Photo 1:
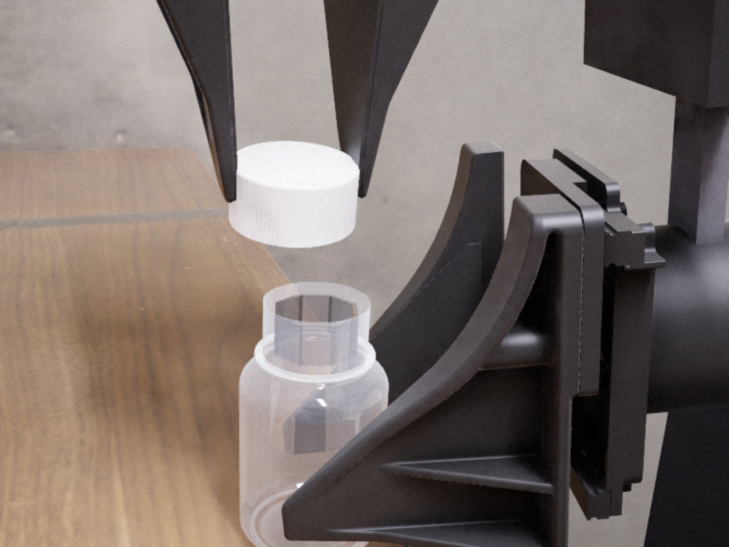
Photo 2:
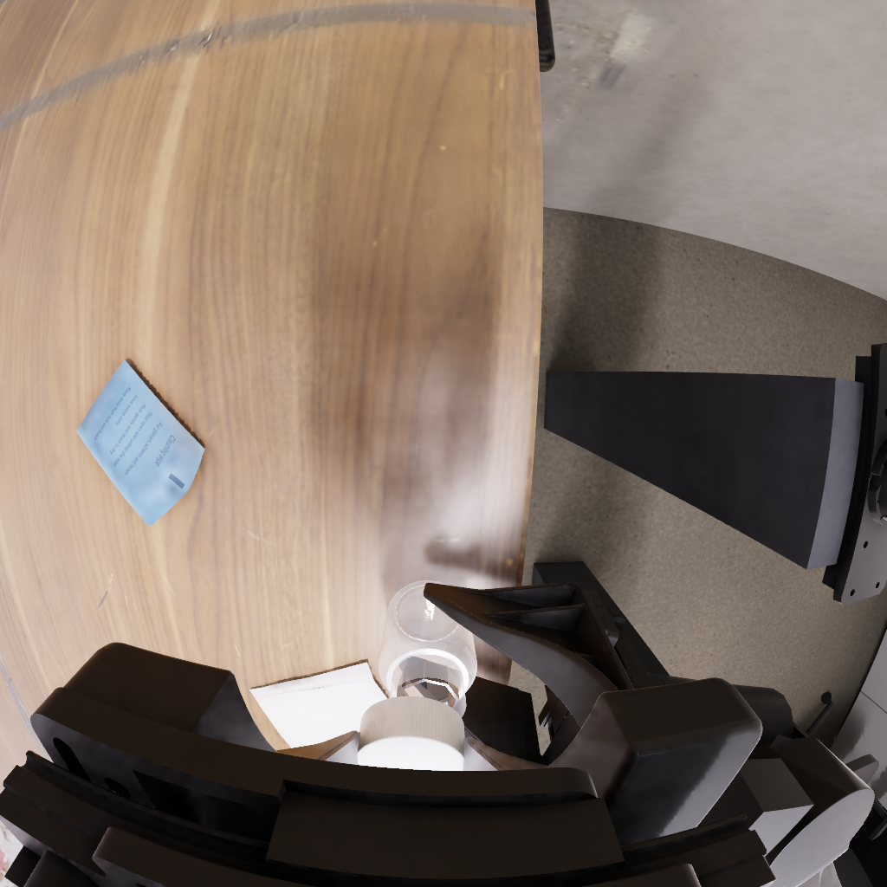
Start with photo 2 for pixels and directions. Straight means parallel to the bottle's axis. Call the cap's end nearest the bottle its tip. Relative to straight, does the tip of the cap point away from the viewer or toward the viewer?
toward
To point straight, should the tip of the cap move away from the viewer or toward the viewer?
away
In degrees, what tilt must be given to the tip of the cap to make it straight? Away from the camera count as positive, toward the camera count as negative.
+8°
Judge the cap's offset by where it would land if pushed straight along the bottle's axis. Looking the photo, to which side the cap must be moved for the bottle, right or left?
Right
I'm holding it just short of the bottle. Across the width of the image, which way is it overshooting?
To the left.
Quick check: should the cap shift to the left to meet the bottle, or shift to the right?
It should shift to the right.
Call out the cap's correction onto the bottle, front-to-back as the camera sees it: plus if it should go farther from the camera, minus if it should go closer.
+9.1 mm
